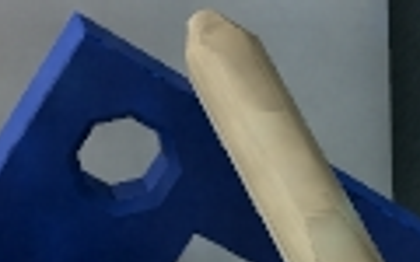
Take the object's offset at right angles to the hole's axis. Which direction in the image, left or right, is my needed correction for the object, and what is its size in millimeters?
Left, 14.8 mm

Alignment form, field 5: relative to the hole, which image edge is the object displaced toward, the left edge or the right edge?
Right edge

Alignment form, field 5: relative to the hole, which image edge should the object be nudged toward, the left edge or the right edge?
Left edge

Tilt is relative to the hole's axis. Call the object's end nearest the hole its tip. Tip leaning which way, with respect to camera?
Toward the camera.

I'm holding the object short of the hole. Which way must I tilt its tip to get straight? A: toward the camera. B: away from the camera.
B

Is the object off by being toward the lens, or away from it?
Toward the lens, 14.1 mm.
